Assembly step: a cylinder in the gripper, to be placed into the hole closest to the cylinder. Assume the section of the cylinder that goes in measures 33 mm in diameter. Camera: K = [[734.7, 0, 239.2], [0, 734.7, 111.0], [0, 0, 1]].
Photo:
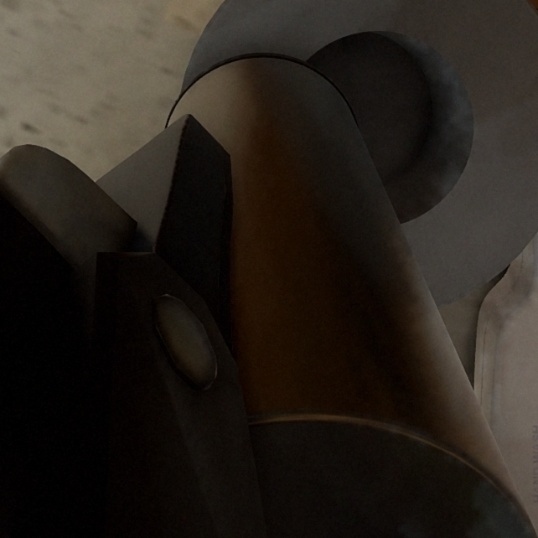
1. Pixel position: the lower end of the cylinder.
(260, 148)
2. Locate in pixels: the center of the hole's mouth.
(375, 131)
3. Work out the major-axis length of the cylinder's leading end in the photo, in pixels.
196 px
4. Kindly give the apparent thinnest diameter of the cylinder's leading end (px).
182 px
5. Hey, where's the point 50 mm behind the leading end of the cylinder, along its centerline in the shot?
(276, 328)
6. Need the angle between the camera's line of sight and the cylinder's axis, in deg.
22 degrees
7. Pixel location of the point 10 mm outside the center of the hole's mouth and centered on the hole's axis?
(385, 139)
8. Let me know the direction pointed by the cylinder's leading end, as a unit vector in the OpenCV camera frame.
[0.00, -0.32, 0.95]
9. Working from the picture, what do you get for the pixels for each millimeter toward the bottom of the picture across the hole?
5.4
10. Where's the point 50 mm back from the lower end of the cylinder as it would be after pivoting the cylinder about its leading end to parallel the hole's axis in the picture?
(275, 231)
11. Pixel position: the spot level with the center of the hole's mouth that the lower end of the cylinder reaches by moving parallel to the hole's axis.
(258, 136)
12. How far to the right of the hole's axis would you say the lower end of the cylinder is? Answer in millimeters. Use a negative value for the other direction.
-21.5
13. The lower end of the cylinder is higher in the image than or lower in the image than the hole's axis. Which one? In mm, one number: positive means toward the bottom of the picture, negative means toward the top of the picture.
0.9
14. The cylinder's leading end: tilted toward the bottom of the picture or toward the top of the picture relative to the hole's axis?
up
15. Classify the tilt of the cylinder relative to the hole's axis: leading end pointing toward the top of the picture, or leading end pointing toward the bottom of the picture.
up
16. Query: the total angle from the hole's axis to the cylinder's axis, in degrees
12 degrees
